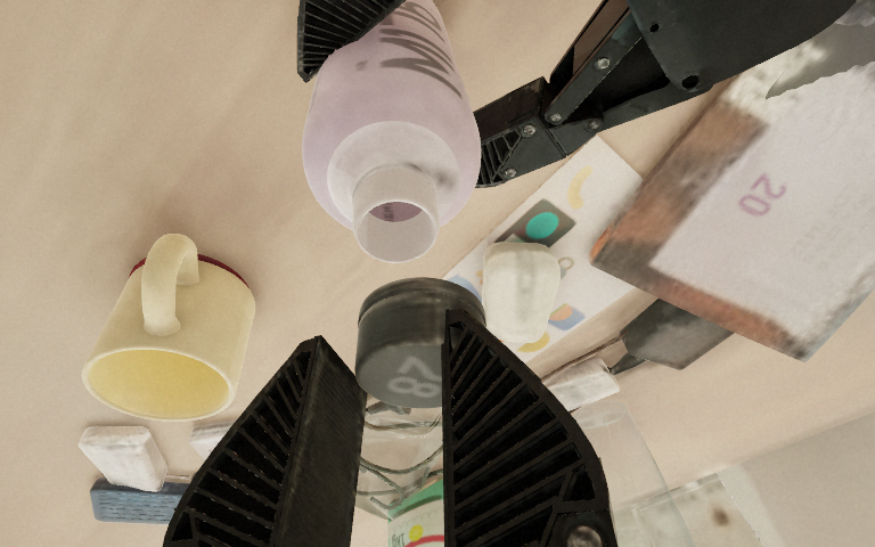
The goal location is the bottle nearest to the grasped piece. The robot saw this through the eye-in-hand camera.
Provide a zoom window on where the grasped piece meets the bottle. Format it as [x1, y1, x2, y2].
[300, 150, 560, 410]
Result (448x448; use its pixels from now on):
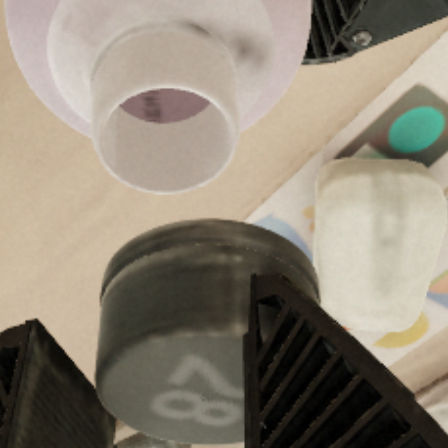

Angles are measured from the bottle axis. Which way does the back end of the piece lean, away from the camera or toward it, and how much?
Away from the camera, 4 degrees.

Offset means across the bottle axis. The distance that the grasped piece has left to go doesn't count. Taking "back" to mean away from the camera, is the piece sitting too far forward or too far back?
too far back

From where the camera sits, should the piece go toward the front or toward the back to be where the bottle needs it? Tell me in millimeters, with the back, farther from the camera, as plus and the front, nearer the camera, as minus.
-2.3 mm

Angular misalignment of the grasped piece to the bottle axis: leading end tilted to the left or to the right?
Right
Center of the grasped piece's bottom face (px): (211, 288)
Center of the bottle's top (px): (166, 141)
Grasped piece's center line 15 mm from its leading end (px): (209, 381)
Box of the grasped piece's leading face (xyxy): [102, 216, 319, 347]
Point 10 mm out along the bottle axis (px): (168, 181)
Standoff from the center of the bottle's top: 31.0 mm
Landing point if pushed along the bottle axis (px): (198, 150)
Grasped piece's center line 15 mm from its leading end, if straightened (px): (218, 376)
